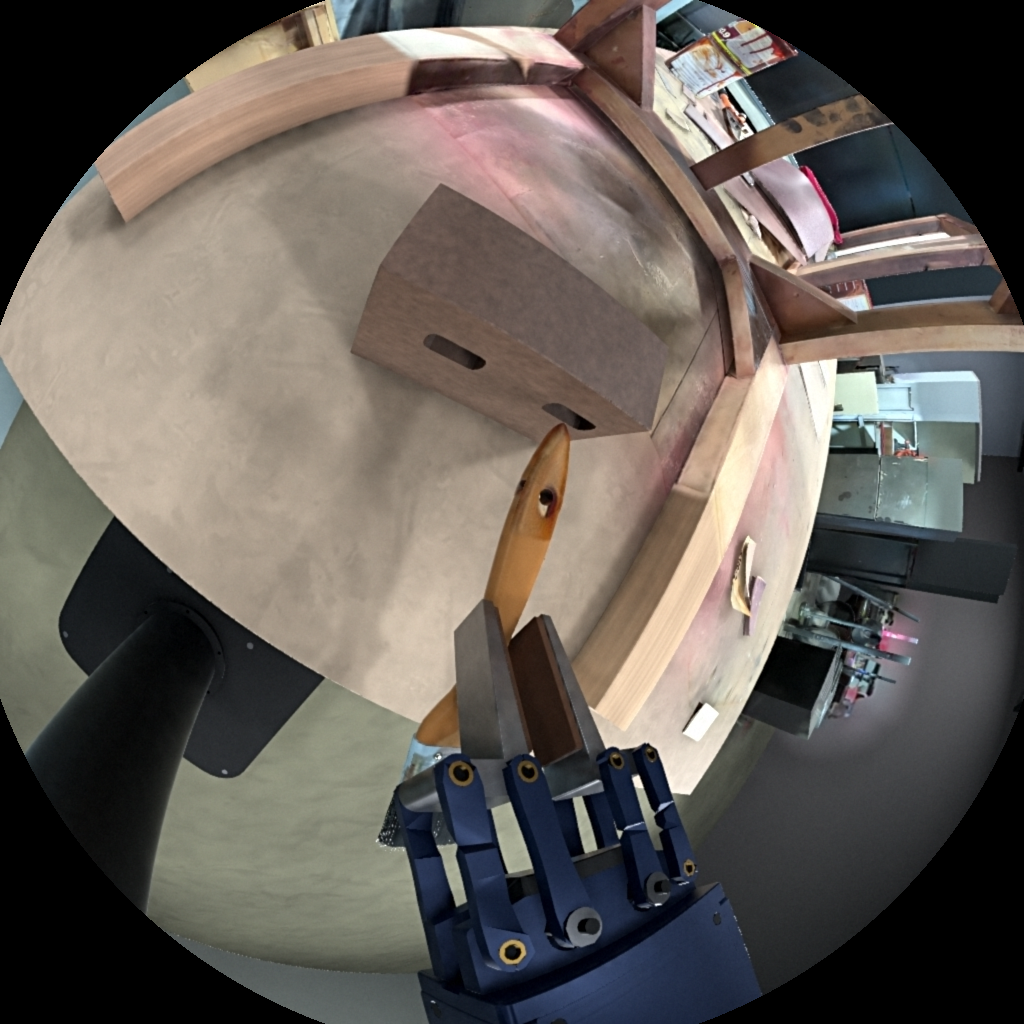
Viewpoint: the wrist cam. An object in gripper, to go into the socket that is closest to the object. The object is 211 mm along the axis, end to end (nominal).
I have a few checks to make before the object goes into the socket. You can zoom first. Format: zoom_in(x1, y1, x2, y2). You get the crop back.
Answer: zoom_in(440, 340, 720, 620)
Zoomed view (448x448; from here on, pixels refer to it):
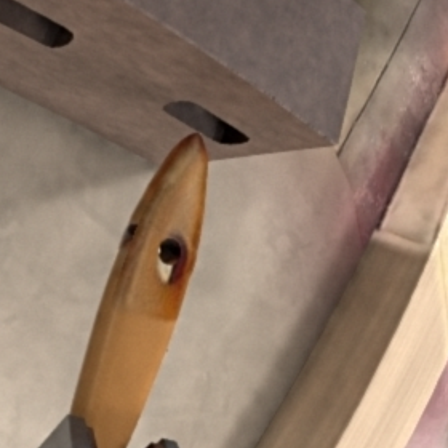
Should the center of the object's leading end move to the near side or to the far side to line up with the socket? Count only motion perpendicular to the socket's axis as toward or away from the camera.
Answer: far side
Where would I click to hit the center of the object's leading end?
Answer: (196, 134)
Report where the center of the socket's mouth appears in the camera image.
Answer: (206, 123)
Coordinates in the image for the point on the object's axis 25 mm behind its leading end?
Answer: (167, 224)
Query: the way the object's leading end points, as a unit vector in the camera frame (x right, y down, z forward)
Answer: [0.32, -0.94, 0.10]
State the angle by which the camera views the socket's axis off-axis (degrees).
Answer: 67.8
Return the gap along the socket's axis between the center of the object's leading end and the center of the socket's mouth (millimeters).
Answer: 6.4
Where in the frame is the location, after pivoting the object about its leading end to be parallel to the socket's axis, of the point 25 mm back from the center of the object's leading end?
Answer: (167, 224)
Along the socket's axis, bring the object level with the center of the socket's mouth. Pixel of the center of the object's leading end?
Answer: (203, 112)
